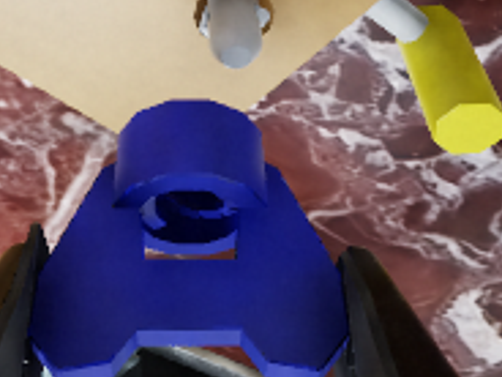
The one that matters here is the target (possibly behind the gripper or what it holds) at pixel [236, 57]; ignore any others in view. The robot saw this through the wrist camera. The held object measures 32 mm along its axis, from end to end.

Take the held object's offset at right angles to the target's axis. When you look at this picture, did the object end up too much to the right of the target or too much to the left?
left
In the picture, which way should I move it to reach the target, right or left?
right
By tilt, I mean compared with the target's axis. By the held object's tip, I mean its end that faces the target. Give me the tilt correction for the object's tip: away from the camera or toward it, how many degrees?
Away from the camera, 9°
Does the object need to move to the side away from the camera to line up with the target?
No
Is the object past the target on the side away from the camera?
Yes
